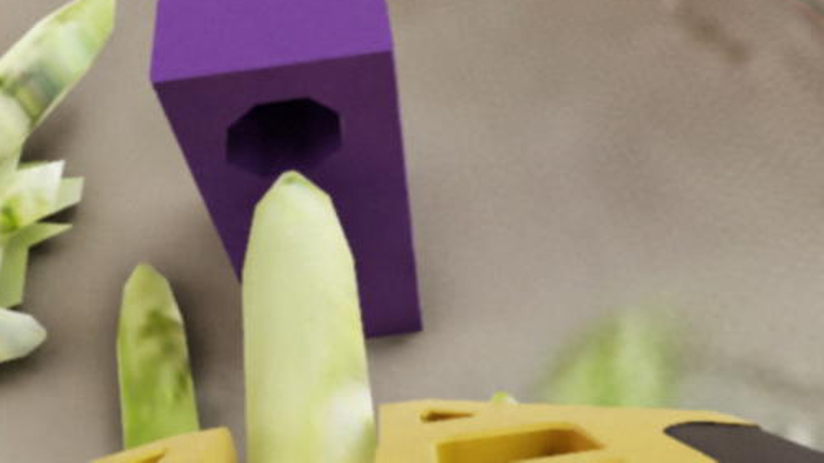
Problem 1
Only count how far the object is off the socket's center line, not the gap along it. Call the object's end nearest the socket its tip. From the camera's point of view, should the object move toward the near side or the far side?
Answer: Toward the far side.
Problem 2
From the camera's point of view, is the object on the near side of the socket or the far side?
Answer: The near side.
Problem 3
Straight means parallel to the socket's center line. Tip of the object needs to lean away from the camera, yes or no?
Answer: Yes
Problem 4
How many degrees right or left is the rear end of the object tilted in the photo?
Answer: 2° right.
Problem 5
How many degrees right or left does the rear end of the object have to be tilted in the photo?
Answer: 2° left.
